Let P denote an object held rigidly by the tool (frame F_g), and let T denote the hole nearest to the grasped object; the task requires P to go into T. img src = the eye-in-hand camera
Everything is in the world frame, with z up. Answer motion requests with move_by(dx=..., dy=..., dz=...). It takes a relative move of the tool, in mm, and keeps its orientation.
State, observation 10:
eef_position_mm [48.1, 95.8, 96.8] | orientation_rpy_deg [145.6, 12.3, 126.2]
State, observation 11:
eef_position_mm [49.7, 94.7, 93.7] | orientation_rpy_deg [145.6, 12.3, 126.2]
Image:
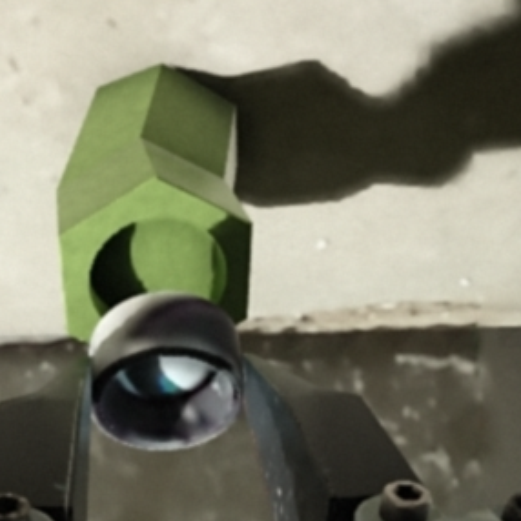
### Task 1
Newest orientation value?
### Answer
[145.6, 12.3, 126.2]
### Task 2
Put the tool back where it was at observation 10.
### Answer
move_by(dx=-1.6, dy=1.1, dz=3.1)
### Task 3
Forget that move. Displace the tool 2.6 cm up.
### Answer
move_by(dx=0.0, dy=0.0, dz=26.0)
